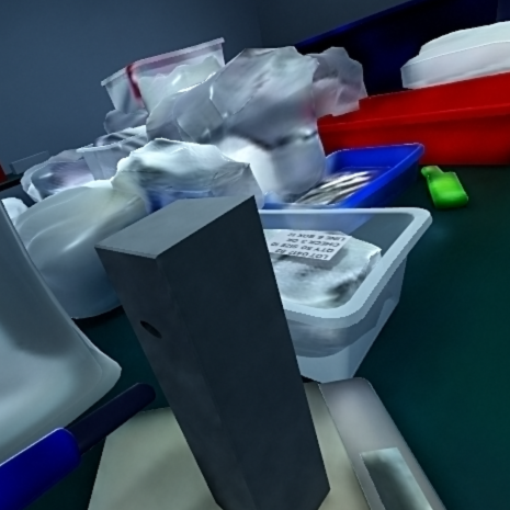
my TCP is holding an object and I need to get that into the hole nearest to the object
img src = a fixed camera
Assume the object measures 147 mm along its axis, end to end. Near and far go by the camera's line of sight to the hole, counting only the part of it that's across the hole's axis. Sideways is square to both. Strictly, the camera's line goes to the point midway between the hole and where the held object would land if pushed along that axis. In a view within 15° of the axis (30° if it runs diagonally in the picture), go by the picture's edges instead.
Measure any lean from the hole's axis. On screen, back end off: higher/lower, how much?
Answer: Higher, 6°
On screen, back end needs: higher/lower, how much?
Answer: Lower, 6°
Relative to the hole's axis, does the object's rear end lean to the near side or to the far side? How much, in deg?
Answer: near side, 5 degrees
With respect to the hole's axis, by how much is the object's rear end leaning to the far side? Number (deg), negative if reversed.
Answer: -5
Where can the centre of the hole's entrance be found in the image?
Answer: (150, 329)
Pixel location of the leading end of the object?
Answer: (152, 386)
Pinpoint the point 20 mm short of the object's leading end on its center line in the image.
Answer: (71, 443)
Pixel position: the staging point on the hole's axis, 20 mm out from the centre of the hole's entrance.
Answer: (76, 385)
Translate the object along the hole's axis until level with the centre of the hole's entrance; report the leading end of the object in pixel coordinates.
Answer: (174, 367)
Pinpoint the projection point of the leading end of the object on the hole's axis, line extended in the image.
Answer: (127, 346)
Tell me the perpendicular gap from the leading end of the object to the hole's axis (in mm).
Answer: 10.8 mm
